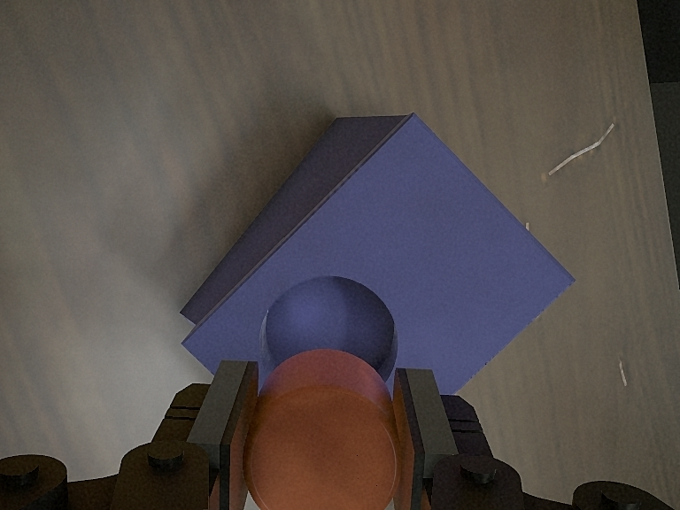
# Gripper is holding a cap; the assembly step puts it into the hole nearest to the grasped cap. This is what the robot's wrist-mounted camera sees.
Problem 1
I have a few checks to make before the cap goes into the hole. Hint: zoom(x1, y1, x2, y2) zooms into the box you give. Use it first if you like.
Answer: zoom(110, 130, 490, 510)
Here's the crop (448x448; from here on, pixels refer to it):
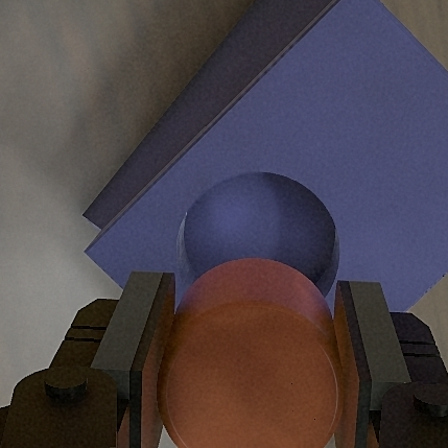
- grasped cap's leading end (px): (253, 336)
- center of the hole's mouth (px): (257, 252)
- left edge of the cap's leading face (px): (171, 330)
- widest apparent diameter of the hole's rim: 164 px
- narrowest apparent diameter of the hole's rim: 159 px
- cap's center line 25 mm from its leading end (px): (250, 397)
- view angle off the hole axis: 14°
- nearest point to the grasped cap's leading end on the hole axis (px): (254, 298)
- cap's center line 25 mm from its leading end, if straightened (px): (248, 395)
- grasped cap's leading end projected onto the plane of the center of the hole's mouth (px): (257, 285)
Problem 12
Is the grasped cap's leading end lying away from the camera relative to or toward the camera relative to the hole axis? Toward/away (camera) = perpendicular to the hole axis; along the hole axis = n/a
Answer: away
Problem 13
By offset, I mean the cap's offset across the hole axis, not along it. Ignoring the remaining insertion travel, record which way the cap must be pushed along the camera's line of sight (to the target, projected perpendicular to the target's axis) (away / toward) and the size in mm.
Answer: Toward, 6.7 mm
